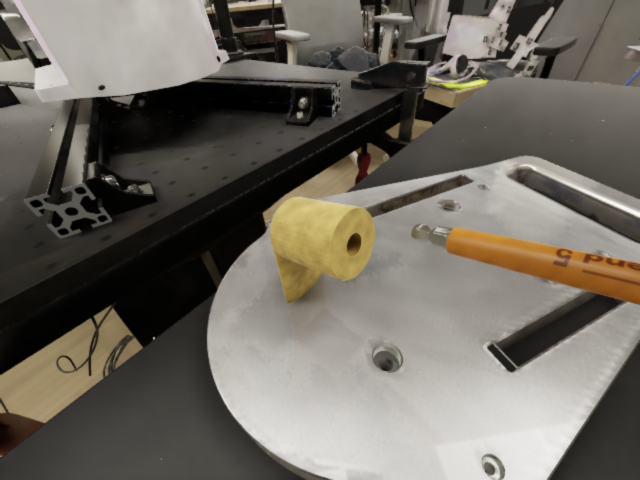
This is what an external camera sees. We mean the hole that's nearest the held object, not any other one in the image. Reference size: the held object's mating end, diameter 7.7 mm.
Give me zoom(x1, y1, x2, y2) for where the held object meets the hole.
zoom(320, 110, 550, 340)
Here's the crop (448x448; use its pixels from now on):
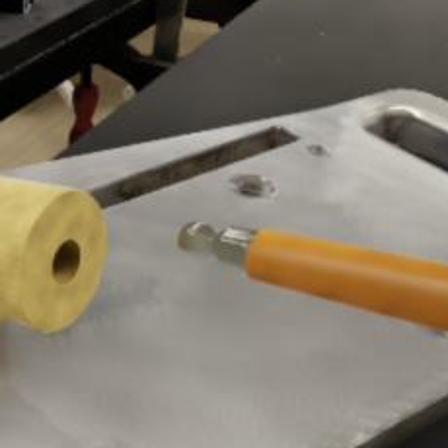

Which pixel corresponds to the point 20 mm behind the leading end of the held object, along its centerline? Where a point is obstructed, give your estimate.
[319, 268]

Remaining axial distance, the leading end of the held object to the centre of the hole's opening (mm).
21.5 mm

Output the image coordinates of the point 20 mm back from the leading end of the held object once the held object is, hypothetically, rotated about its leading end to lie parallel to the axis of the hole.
[323, 265]

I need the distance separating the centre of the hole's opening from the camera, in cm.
10.3 cm

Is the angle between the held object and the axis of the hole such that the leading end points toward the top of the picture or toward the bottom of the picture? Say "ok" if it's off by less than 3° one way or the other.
ok

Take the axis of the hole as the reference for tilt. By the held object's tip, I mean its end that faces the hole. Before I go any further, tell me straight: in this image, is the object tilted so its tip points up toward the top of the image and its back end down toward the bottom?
Yes

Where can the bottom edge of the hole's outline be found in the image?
[61, 285]

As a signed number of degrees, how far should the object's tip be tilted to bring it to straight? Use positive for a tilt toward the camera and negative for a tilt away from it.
+5°

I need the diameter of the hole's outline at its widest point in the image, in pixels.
46 px

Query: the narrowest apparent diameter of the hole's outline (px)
26 px

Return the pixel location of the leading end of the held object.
[183, 236]

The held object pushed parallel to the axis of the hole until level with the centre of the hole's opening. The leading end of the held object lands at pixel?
[74, 214]

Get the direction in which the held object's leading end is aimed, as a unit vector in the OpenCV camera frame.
[-0.66, -0.23, 0.71]

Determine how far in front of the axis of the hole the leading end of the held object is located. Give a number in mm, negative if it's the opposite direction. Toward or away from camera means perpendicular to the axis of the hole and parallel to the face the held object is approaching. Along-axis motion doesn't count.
1.5

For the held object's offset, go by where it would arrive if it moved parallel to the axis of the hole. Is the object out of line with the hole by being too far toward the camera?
Yes

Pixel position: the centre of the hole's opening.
[66, 262]
